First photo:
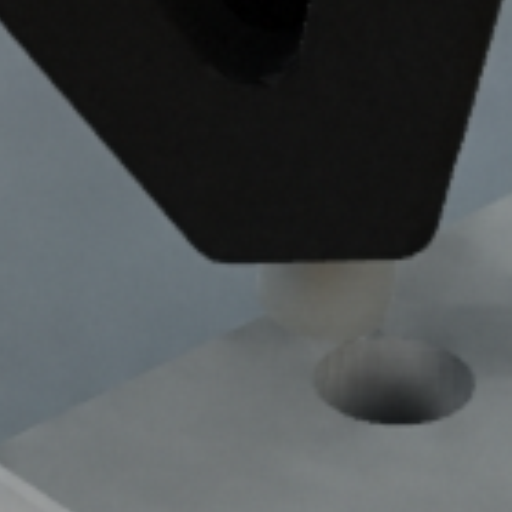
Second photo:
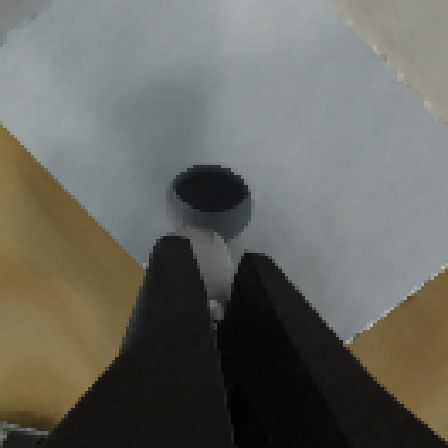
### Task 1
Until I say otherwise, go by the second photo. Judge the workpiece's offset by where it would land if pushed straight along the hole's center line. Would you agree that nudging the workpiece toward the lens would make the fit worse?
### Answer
No
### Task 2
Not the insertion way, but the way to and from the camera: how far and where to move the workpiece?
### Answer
4.8 mm closer to the camera
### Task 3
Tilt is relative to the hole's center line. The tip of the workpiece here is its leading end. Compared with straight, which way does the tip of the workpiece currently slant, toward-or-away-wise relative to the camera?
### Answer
Away from the camera
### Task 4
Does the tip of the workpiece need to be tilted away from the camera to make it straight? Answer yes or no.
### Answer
no
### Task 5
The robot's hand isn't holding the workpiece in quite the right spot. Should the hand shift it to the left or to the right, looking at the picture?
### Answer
It should shift it to the right.
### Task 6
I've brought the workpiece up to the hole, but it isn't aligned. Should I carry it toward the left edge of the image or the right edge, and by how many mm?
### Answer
The right edge, 1.2 mm
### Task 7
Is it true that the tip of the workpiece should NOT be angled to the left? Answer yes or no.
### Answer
yes
